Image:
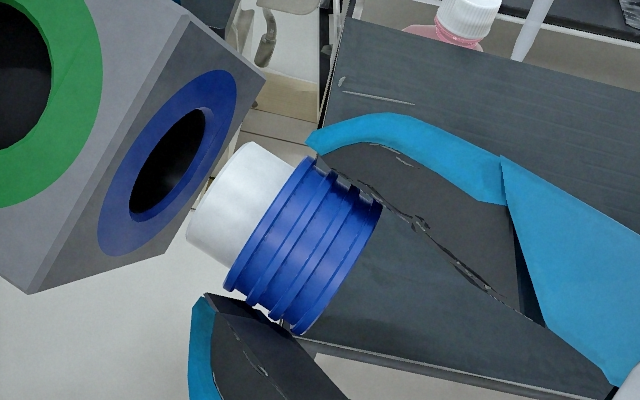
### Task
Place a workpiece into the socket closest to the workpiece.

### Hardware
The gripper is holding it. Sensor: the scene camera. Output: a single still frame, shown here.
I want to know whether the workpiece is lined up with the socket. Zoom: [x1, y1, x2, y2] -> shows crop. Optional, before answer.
[110, 0, 450, 340]
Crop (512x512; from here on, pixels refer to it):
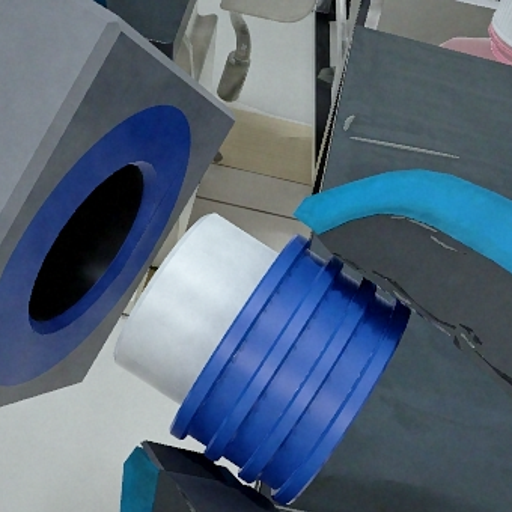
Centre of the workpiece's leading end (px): [163, 286]
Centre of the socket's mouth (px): [96, 249]
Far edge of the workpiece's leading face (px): [173, 292]
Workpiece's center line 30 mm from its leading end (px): [304, 376]
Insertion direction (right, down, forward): [-0.84, -0.53, 0.10]
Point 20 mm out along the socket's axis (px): [188, 308]
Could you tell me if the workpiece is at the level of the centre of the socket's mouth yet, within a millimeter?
No
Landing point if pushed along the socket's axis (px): [99, 245]
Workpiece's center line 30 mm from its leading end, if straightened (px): [305, 376]
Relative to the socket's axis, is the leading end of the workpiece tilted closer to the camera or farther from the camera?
Closer
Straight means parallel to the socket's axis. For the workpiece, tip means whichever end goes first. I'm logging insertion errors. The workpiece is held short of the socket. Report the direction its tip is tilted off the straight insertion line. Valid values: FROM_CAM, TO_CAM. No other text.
TO_CAM
